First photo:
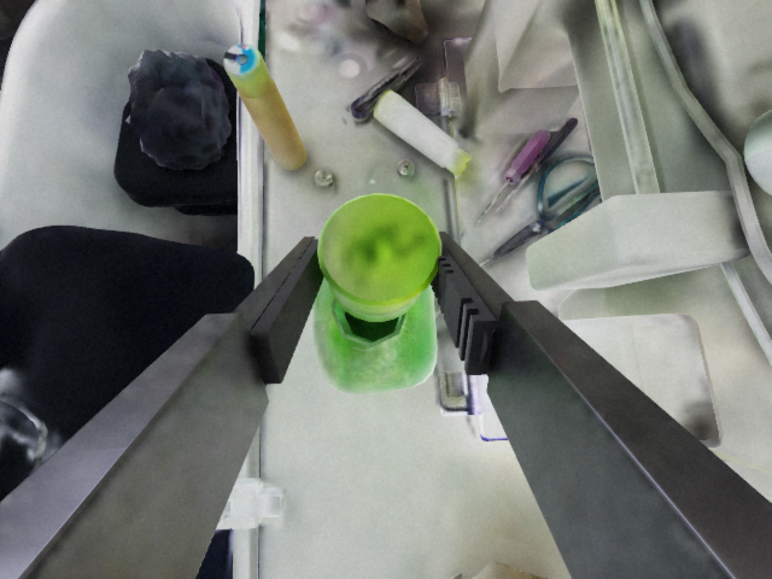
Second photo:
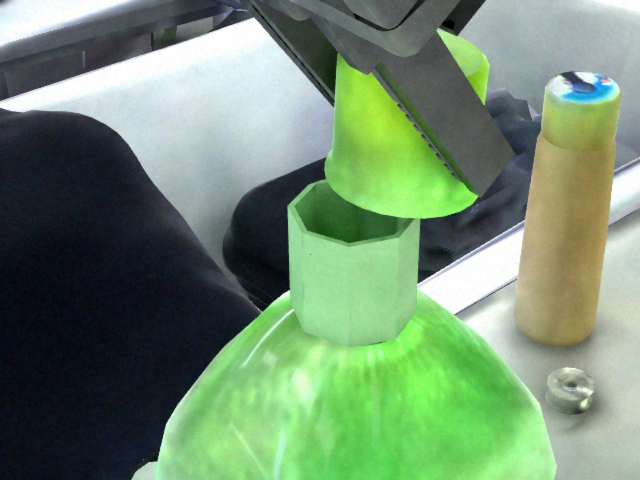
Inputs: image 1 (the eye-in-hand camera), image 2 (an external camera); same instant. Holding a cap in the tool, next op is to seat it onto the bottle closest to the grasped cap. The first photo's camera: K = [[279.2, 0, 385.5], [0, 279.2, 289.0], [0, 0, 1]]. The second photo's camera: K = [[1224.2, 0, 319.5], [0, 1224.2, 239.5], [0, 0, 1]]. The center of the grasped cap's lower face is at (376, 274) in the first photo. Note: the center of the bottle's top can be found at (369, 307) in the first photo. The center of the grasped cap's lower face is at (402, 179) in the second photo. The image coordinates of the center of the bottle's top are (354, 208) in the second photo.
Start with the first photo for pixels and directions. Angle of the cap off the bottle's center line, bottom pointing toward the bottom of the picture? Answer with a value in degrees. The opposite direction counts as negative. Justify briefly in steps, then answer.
Bottom at (376, 274)
30 mm back along its center line: (373, 243)
If it were straight, that would be at (374, 251)
The difference has a component of 7.6 px toward the top of the picture
At about 3.48 px/mm, that's 7.6 / 3.48 = 2.2 mm
Its upper end leans asin(2.2 / 30) = 4° that way, so its bottom points toward the bottom of the picture
Final answer: 4

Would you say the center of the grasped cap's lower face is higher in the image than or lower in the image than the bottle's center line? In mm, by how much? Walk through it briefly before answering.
Bottom at (376, 274), bottle at (369, 307)
Gap along the axis ≈ 4.6 mm
Pushed straight on, it lands at (377, 276)
Its miss has a component of 30.7 px toward the top of the picture
Scale that way ≈ 2.5 px/mm
Offset = 30.7 / 2.5 = 12.3 mm
Final answer: higher, 12.3 mm

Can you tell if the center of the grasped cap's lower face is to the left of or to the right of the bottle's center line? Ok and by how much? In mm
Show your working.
Bottom at (376, 274), bottle at (369, 307)
Gap along the axis ≈ 4.6 mm
Pushed straight on, it lands at (377, 276)
Its miss has a component of 7.0 px right
Scale that way ≈ 2.53 px/mm
Offset = 7.0 / 2.53 = 2.8 mm
Final answer: right, 2.8 mm
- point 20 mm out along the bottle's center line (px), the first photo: (367, 301)
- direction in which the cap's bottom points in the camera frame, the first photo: [0.00, 0.23, 0.97]
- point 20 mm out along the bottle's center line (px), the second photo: (354, 133)
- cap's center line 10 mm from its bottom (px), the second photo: (406, 141)
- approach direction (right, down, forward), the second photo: [0.01, 0.82, 0.58]
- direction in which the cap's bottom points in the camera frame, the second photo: [-0.04, 0.84, 0.54]
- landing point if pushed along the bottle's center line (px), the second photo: (402, 195)

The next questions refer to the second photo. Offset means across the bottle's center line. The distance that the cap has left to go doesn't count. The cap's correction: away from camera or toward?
Toward the camera.
